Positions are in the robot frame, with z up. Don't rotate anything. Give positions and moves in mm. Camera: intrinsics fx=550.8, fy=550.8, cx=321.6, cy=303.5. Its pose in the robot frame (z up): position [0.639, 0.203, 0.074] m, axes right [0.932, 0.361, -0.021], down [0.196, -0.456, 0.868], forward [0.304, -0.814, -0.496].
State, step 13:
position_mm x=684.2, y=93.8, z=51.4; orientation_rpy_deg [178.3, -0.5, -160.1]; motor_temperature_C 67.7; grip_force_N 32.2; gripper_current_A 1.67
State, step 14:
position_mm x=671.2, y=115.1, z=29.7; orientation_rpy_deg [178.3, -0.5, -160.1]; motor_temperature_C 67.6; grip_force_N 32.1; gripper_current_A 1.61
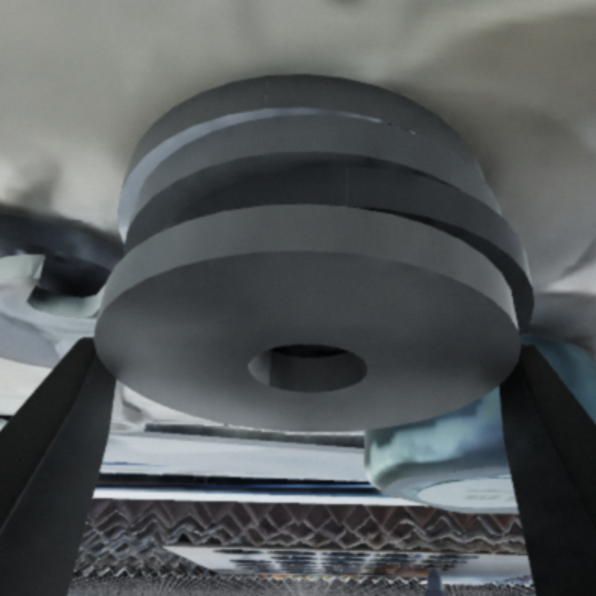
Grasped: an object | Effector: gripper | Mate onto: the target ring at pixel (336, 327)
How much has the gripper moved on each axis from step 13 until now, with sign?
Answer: x=-13.0, y=21.3, z=-21.7
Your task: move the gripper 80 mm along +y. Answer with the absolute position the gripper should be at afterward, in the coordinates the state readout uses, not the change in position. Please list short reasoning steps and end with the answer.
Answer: Now at x=671.2, y=115.1, z=29.7
Move by x=0.0, y=80.0, z=0.0
x: 671.2 + 0.0 = 671.2
y: 115.1 + 80.0 = 195.1
z: 29.7 + 0.0 = 29.7
So: x=671.2, y=195.1, z=29.7
